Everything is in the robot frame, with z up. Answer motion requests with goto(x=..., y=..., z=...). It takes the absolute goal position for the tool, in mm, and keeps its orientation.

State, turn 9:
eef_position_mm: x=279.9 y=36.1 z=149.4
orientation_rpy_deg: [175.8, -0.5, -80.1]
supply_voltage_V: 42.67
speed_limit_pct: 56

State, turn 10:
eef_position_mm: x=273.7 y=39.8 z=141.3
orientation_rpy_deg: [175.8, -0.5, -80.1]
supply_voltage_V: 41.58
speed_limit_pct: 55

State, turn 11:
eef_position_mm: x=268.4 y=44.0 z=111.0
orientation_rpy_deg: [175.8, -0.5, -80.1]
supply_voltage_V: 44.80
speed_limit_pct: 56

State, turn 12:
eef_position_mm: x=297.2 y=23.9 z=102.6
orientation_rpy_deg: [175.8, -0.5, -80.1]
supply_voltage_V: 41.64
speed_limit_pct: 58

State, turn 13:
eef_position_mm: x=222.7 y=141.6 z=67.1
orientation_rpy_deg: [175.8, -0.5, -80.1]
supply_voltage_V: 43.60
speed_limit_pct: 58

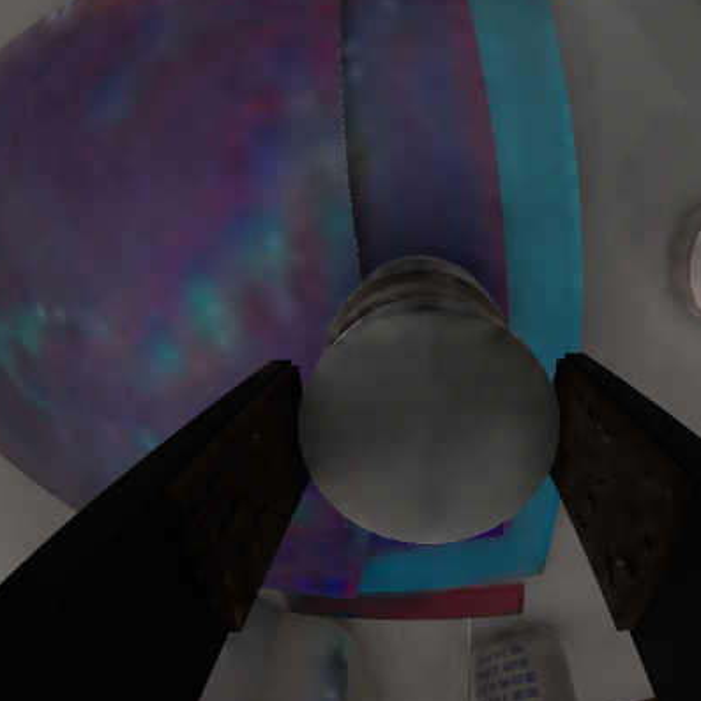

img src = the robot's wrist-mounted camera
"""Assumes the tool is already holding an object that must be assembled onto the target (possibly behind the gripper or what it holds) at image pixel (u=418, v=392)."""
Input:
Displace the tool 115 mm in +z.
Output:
goto(x=222.7, y=141.6, z=182.1)
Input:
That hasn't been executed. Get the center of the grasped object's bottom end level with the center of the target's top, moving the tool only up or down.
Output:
goto(x=222.7, y=141.6, z=62.2)
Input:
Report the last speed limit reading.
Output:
58%
